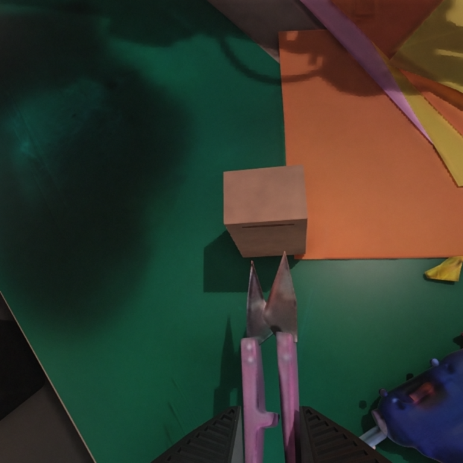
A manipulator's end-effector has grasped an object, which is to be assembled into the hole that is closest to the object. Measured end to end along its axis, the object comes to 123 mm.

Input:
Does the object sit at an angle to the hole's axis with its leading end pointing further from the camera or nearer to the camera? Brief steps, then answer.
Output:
If it were straight, the object would be seen about 75° from end-on
It's seen about 62° from end-on
Its rear end leans 75 - 62 = 13° nearer to the camera, so its leading end points further from the camera
Answer: further

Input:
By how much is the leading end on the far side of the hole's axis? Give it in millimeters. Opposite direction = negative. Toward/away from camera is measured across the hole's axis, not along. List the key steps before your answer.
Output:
Leading end at [268, 255], hole at [267, 225]
Gap along the axis ≈ 16.8 mm
Pushed straight in, it lands at [266, 225]
Its miss has a component of 0.1 px further from the camera
Scale that way ≈ 0.62 px/mm
Offset = 0.1 / 0.62 = 0.2 mm
Answer: 0.2

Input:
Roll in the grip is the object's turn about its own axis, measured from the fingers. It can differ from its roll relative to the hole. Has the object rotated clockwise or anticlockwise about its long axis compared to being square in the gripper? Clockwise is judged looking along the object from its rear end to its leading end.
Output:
anticlockwise
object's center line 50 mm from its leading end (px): [273, 353]
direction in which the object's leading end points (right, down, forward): [0.01, -0.85, 0.53]
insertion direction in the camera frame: [-0.01, -0.95, 0.32]
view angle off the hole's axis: 70 deg
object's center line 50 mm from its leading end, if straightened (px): [272, 356]
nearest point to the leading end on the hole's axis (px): [269, 255]
